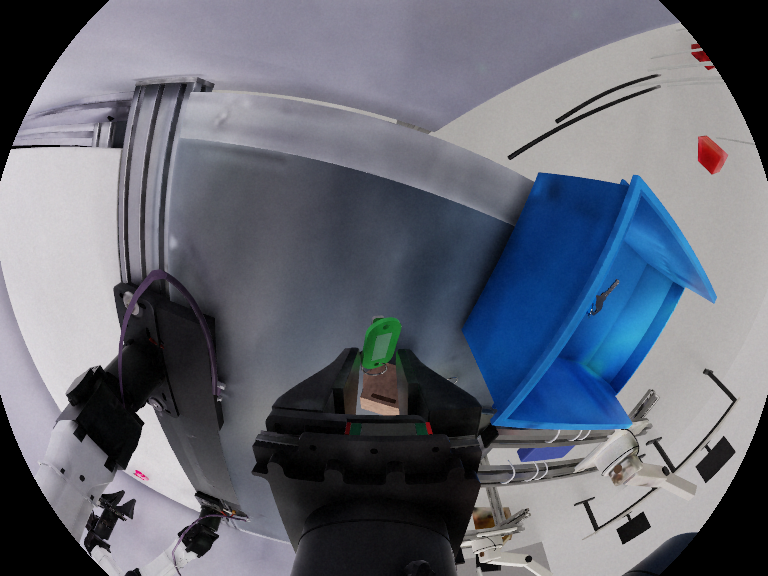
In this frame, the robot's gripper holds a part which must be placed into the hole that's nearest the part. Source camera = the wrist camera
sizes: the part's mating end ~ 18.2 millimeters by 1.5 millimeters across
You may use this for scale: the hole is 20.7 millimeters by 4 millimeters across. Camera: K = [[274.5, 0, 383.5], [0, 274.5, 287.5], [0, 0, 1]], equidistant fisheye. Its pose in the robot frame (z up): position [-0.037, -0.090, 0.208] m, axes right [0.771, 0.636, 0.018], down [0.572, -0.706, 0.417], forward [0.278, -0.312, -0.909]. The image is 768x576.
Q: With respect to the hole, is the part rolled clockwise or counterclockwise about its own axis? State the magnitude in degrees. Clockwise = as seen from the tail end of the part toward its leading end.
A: Counterclockwise, 22°
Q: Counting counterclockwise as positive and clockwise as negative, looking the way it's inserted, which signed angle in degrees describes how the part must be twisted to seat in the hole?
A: -22°
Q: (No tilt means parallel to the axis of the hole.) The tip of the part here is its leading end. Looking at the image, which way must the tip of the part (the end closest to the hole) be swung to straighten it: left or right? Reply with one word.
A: right
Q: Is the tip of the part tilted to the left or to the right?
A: The tip is tilted to the left.
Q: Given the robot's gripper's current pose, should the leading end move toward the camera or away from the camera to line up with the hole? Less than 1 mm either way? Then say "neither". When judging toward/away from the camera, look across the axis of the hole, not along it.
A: Toward
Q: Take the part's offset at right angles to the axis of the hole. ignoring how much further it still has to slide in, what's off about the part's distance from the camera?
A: it's too far
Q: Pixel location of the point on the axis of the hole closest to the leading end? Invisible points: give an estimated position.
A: [384, 380]
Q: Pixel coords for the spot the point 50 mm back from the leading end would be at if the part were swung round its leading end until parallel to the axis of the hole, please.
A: [371, 333]
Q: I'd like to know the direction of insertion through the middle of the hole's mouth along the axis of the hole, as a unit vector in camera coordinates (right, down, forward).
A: [-0.01, 0.73, 0.68]
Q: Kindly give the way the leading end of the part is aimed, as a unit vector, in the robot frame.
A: [0.50, -0.82, -0.29]
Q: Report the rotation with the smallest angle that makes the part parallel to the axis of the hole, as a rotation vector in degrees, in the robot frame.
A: [3, -1, 7]
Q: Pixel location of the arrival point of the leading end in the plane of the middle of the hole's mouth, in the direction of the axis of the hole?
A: [373, 393]
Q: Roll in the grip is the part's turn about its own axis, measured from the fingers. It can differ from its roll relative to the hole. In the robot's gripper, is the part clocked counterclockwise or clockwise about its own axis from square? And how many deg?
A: Counterclockwise, 4°
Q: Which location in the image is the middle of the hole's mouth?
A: [383, 398]
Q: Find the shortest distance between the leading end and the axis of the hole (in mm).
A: 9 mm
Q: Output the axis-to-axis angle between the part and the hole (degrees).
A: 7°
